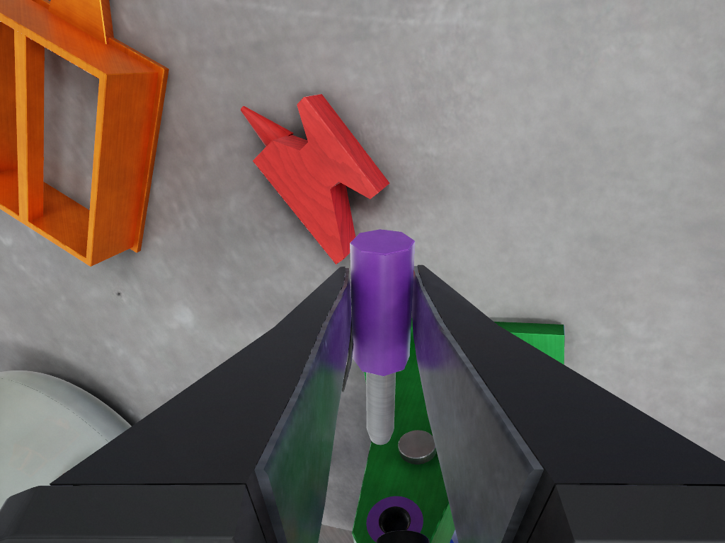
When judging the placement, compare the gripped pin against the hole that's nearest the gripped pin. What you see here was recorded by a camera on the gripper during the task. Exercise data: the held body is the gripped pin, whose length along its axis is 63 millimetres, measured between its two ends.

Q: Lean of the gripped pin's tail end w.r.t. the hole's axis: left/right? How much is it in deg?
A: Right, 8.5°
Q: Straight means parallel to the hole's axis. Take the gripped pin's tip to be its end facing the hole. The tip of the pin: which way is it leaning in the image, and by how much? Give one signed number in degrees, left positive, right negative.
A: 8.5°
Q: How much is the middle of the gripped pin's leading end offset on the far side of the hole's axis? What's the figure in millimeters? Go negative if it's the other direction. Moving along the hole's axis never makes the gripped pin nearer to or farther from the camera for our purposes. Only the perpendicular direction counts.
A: 2.7
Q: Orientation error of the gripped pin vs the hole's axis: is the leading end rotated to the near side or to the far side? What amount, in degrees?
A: Far side, 6.1°
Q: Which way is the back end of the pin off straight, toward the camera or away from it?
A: Toward the camera, by 6.1°.
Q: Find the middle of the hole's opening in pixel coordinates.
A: (394, 520)
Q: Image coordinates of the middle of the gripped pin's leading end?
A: (380, 437)
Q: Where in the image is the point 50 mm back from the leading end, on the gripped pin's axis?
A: (382, 289)
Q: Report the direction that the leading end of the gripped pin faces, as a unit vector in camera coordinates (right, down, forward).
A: [0.01, 0.89, 0.45]
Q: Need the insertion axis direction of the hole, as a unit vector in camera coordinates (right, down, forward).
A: [0.17, 0.92, 0.36]
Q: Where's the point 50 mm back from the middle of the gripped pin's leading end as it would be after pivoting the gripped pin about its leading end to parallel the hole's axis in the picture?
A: (350, 284)
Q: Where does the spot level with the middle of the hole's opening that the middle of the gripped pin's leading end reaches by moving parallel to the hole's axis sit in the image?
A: (395, 513)
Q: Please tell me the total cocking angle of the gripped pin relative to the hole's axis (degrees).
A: 10.5°
